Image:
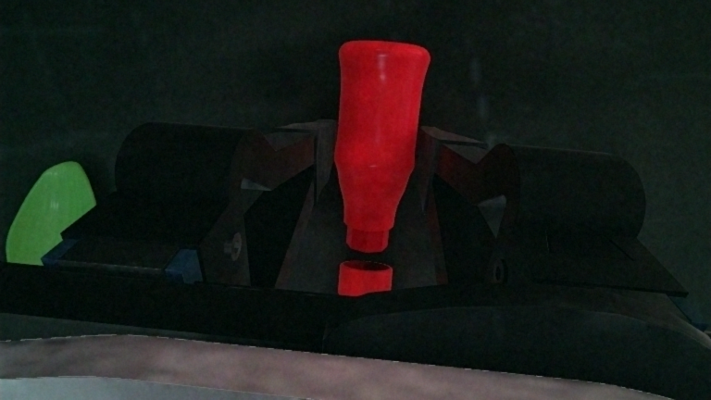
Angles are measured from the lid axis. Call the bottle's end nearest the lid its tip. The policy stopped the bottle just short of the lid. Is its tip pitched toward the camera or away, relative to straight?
Its tip is pitched away from the camera.

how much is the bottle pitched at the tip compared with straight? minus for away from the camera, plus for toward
-15°
